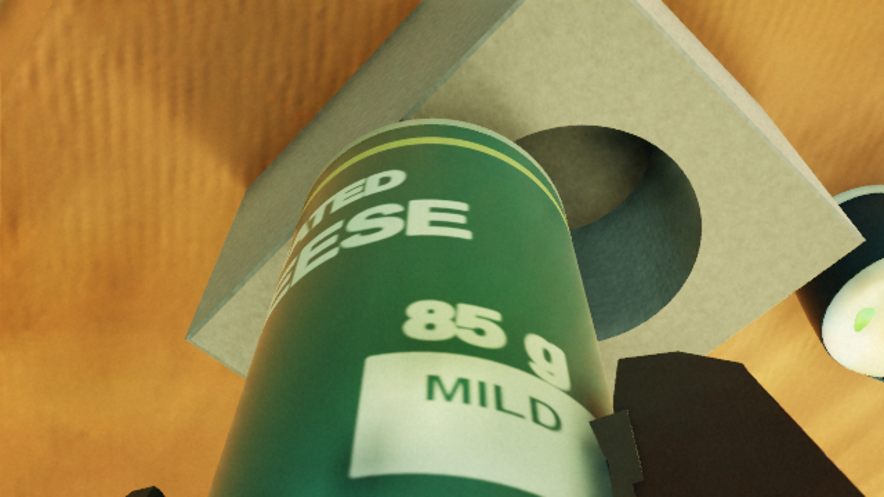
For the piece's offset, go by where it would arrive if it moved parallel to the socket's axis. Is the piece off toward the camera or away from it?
toward

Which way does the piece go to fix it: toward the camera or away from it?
Away from the camera, 7 mm.

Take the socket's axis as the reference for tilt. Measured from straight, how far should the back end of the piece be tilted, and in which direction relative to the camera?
3°, away from the camera

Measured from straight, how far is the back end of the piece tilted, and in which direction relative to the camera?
3°, toward the camera

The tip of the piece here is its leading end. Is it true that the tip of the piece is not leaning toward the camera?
Yes

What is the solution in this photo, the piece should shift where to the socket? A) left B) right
B

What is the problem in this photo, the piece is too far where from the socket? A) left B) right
A
